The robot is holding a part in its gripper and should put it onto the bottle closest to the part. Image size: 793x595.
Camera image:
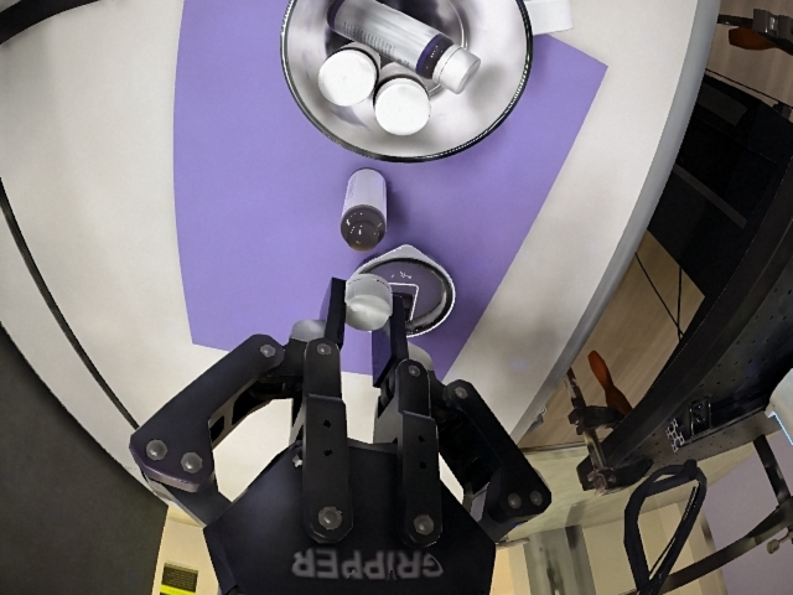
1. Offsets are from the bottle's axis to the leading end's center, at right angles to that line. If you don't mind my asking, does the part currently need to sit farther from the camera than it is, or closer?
closer
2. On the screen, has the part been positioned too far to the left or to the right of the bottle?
It has been positioned too far to the right.
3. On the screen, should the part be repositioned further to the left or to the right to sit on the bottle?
It should be repositioned further to the left.
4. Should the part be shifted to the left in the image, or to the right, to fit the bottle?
It should be shifted to the left.
